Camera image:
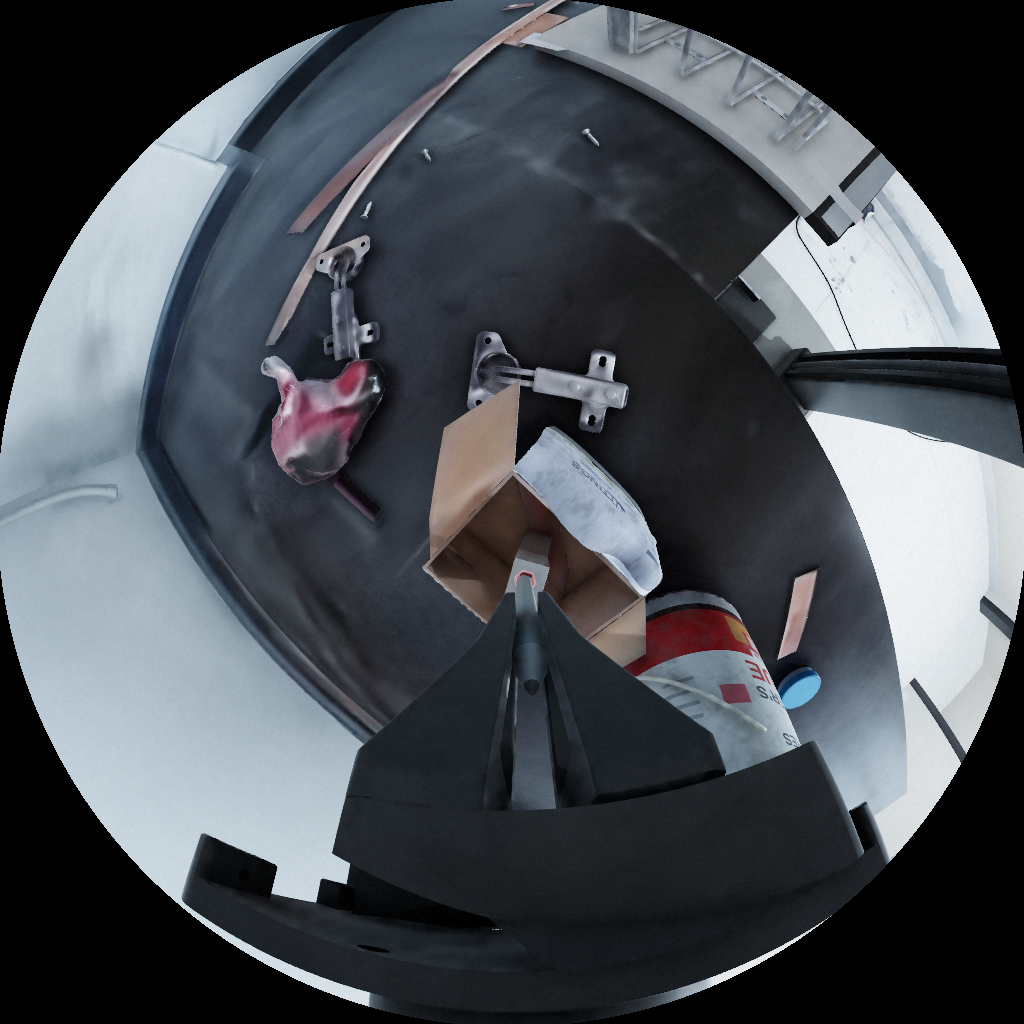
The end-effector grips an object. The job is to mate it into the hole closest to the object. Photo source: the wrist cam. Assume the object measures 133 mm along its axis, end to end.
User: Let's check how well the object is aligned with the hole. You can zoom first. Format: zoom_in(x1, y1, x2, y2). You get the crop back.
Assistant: zoom_in(470, 520, 570, 620)
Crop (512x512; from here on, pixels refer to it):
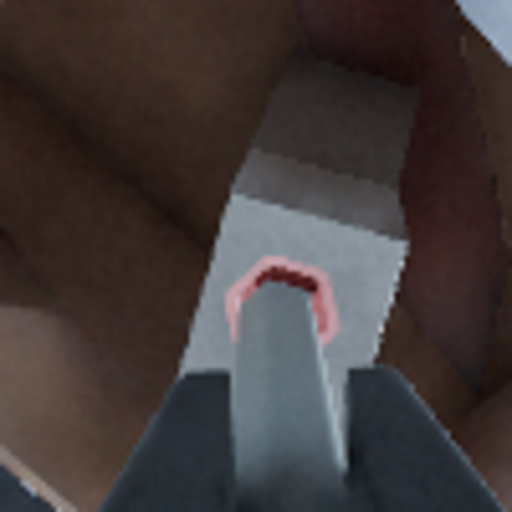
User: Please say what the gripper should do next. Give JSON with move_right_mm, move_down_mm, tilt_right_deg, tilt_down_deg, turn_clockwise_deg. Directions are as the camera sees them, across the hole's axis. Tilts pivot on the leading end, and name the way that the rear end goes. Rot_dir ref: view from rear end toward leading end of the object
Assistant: {"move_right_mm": 0.0, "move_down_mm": 2.4, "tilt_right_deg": -3, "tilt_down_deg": 2, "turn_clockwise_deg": 0}
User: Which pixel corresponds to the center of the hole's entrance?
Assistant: [281, 313]
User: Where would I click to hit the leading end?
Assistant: [277, 319]
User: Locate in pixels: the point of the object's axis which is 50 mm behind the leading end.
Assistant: [284, 417]
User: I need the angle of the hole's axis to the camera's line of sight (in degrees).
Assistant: 11°
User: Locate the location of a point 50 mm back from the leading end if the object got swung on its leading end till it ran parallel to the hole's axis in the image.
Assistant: [256, 440]
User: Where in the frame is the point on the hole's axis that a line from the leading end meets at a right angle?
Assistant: [277, 340]
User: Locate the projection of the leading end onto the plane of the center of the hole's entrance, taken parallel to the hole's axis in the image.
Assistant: [281, 293]
